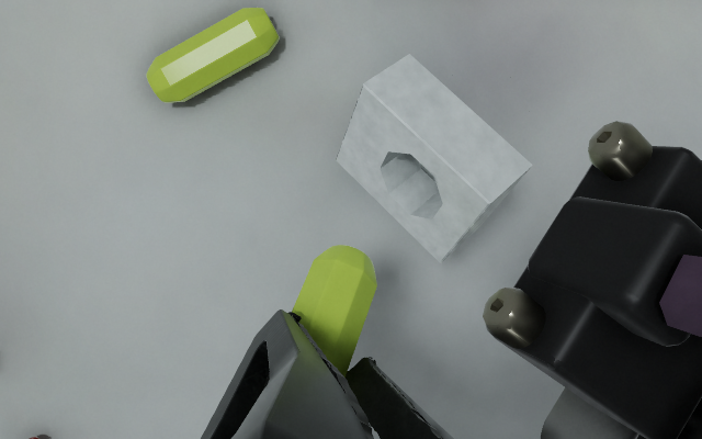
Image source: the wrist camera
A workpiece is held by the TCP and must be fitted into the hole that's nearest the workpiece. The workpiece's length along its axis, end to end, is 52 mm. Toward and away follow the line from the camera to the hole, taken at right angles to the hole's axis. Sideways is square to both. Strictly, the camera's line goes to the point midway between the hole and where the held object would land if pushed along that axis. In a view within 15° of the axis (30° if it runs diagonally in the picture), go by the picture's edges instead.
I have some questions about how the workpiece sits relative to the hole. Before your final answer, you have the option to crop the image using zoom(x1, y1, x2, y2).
zoom(230, 90, 540, 400)
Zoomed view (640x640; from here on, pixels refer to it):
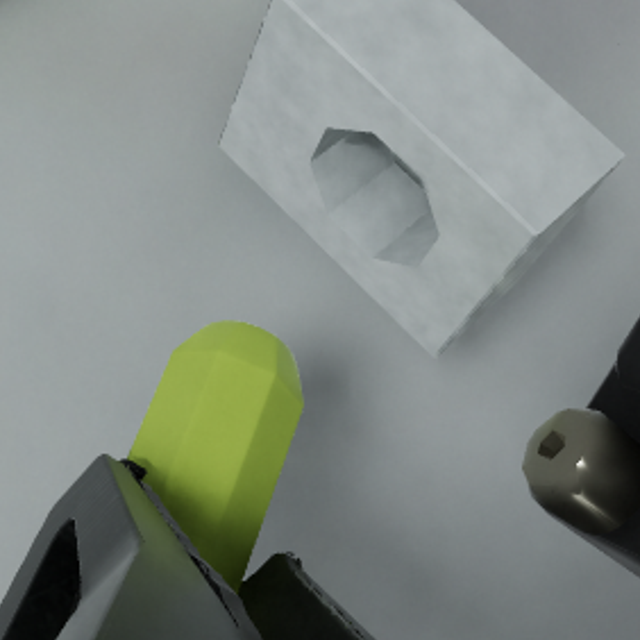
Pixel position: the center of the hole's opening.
(372, 198)
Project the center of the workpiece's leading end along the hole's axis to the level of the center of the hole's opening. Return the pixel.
(399, 222)
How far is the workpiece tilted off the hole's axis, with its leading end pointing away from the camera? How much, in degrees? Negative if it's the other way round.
5
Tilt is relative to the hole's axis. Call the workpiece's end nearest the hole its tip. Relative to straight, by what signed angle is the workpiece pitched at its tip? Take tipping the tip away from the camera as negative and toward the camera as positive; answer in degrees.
-5°
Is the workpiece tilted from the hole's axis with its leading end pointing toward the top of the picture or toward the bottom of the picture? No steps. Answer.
Up
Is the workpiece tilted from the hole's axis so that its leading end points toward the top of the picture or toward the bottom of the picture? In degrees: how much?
Up, 25°
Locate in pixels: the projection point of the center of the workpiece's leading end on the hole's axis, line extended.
(221, 319)
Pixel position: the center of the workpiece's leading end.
(249, 346)
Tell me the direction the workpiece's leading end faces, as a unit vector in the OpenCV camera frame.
[0.32, -0.79, 0.52]
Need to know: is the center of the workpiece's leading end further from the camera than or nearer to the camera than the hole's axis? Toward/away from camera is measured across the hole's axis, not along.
Nearer
